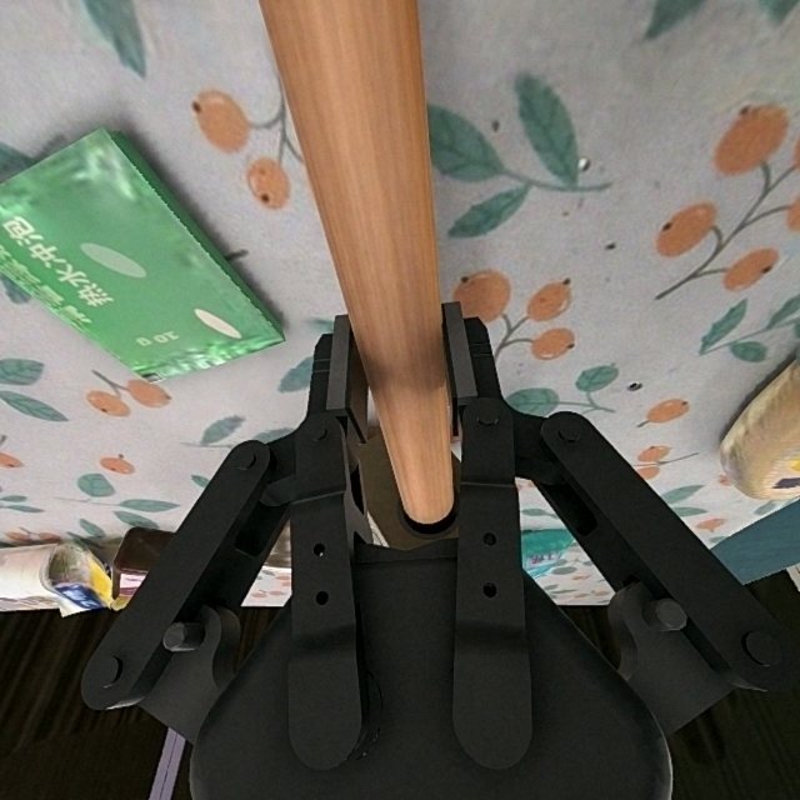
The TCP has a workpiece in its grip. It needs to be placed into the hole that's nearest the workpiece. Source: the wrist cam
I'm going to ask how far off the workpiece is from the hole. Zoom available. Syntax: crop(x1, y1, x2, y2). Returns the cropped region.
crop(280, 340, 500, 560)
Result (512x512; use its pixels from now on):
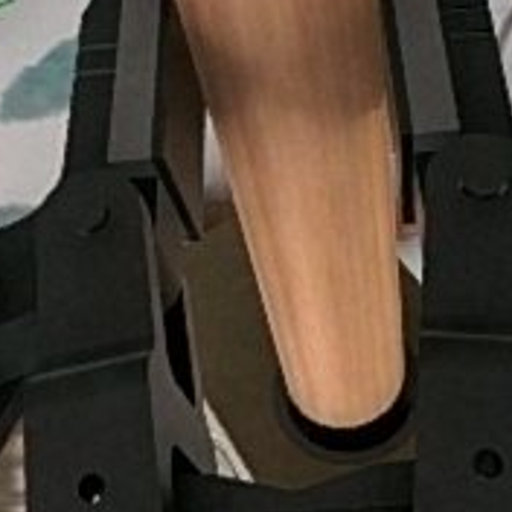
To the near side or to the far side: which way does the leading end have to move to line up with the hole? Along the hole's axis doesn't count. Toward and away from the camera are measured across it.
Near side
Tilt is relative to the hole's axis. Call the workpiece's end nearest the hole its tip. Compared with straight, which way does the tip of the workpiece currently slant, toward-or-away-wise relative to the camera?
Toward the camera
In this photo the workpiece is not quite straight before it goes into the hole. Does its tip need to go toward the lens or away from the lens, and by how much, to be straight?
Away from the lens, 2°
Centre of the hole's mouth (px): (348, 388)
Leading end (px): (344, 372)
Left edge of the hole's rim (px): (284, 399)
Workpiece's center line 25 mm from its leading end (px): (334, 314)
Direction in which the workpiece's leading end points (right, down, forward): [0.14, 0.66, 0.74]
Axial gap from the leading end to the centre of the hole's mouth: 0.28 cm
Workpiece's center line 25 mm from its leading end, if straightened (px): (334, 317)
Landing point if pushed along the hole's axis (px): (345, 377)
